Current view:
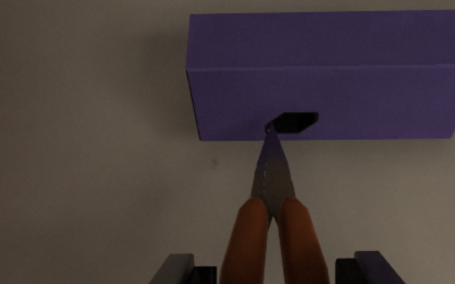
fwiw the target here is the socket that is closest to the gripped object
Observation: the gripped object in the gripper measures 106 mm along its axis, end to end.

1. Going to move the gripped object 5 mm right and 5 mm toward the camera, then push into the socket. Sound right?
No. That move goes the wrong way. Swing the gripped object's rear end 14 degrees away from the camera, pivoting on its leading end. Move the gripped object 5 mm right and 5 mm away from the camera. Then push it straight in.
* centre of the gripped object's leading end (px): (270, 122)
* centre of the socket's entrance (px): (291, 123)
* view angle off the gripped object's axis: 38 degrees
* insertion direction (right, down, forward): [0.01, -0.88, 0.47]
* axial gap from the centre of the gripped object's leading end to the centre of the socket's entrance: 4 mm
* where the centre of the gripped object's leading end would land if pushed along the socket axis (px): (270, 109)
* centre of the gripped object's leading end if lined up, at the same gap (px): (291, 135)
